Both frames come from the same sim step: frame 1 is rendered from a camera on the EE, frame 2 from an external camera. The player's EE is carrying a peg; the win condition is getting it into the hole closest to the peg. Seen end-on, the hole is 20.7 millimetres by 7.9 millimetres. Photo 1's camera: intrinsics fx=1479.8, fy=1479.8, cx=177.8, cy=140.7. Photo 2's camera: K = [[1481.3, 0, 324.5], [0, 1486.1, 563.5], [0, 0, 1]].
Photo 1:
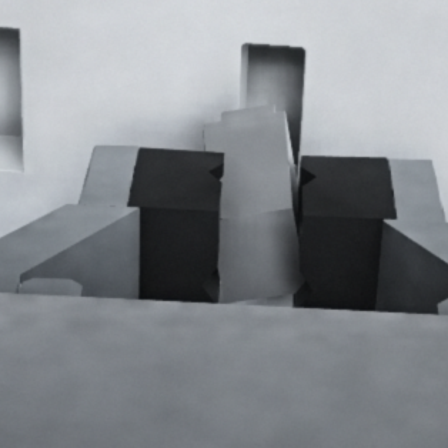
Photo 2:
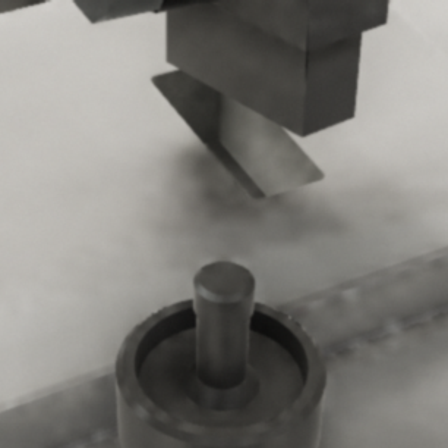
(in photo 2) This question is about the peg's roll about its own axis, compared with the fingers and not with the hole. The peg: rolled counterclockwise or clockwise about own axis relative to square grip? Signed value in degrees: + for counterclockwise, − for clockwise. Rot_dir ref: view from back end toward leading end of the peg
12

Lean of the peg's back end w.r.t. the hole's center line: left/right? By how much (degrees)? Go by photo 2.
0 degrees

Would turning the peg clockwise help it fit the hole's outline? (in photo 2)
Yes.

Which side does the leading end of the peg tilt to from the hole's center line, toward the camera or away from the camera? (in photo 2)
toward

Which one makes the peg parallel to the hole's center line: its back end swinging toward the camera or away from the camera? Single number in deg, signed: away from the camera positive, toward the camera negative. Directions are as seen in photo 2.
-9

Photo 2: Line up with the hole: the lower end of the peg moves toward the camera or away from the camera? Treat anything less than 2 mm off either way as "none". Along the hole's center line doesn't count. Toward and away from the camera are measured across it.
away

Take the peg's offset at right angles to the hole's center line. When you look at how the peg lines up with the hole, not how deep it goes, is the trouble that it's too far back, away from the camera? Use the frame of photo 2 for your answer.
No
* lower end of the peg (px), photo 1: (260, 178)
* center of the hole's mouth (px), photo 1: (269, 122)
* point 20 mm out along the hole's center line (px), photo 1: (254, 195)
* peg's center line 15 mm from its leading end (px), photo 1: (259, 221)
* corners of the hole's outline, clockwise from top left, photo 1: (241, 43), (306, 48), (296, 198), (235, 193)
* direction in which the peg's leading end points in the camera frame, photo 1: [0.06, -0.30, 0.95]
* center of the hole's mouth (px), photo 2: (235, 125)
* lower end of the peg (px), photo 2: (258, 88)
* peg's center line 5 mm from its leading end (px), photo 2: (260, 34)
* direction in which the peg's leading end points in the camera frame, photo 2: [-0.07, 0.73, 0.68]
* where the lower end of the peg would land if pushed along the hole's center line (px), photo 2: (255, 152)
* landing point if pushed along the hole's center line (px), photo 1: (265, 154)
